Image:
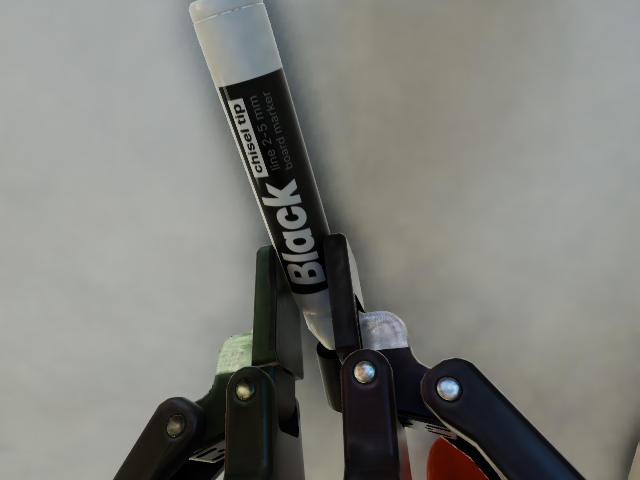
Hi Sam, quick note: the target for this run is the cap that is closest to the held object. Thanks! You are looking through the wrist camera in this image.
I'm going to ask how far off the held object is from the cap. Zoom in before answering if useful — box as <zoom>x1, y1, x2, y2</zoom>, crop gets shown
<zoom>200, 210, 400, 410</zoom>
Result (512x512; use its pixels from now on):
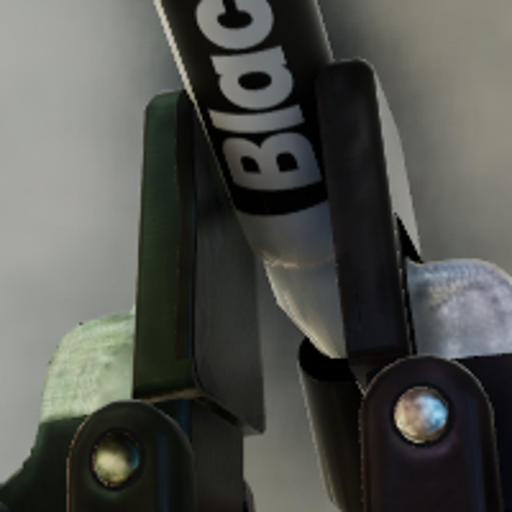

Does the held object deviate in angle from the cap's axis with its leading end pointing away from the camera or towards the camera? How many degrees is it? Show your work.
If it were straight, the held object would be seen about 52° from end-on
It's seen about 50° from end-on
Its tail end leans 52 - 50 = 2° towards the camera, so its leading end points away from the camera
Final answer: 2 degrees away

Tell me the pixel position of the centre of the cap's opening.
(350, 345)

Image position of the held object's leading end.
(345, 337)

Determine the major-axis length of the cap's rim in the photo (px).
105

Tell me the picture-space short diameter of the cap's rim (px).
67

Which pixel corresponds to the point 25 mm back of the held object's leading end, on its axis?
(298, 191)

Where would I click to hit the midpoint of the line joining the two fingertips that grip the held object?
(277, 111)

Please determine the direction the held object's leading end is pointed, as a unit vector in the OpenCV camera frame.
[0.26, 0.85, 0.45]

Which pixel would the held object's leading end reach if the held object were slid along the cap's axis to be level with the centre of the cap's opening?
(348, 347)
